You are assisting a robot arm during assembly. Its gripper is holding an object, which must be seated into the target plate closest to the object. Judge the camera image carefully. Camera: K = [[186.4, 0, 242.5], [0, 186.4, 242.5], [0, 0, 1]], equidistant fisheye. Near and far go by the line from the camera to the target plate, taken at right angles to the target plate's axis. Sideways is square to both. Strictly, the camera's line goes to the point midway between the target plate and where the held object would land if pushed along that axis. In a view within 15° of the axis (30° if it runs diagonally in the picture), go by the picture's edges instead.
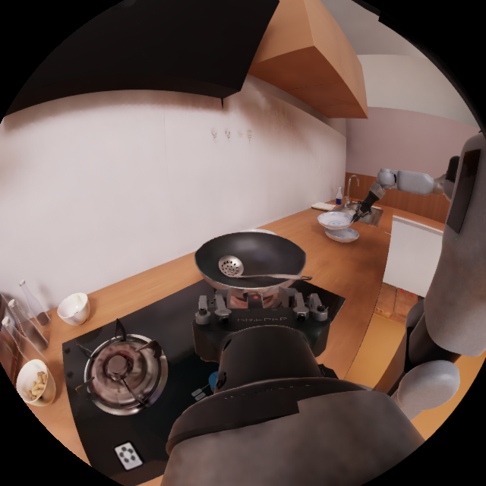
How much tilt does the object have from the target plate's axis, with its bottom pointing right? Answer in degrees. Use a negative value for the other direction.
7

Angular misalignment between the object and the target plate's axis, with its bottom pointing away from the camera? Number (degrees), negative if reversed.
7

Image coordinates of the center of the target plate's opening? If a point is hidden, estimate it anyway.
(341, 231)

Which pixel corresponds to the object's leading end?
(335, 225)

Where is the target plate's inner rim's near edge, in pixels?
(340, 237)

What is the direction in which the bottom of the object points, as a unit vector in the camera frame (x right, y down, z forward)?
[0.20, 0.87, 0.44]

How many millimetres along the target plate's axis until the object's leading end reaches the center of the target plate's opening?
Unclear at this size: probably 0 to 85 mm. A closer look would settle it.

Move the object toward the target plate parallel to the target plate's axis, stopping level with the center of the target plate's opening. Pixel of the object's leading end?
(335, 229)
